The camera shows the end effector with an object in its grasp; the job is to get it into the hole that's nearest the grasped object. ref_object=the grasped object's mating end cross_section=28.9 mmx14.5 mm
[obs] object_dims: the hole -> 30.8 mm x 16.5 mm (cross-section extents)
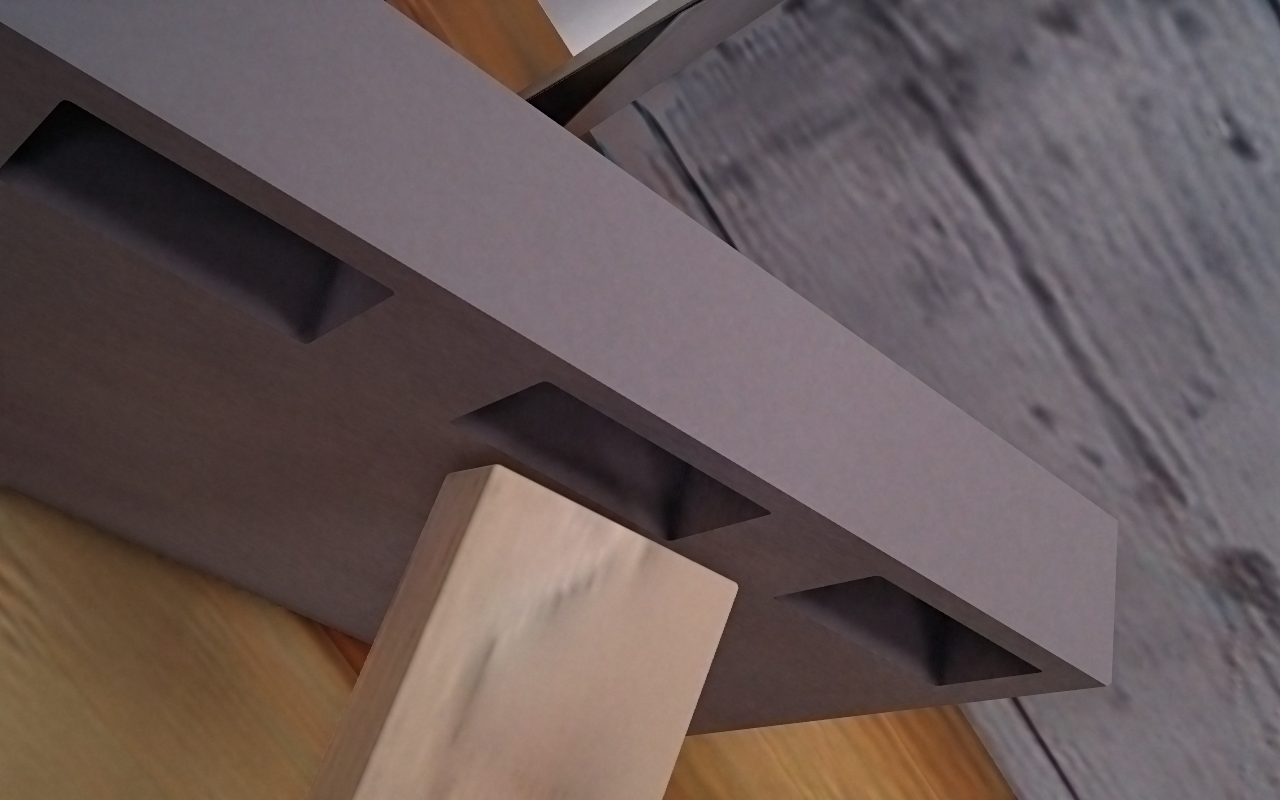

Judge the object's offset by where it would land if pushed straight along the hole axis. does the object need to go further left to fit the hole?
no
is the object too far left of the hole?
yes
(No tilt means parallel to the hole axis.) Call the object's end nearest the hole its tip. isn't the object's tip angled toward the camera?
yes
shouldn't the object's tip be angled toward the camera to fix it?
no
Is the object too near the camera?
No
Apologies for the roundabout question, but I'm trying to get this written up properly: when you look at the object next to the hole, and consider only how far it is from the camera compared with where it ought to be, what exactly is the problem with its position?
It's too far from the camera
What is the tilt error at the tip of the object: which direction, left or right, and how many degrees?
Right, 8.8°
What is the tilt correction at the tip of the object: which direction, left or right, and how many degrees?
Left, 8.8°
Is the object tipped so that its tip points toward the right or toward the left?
Its tip points toward the right.
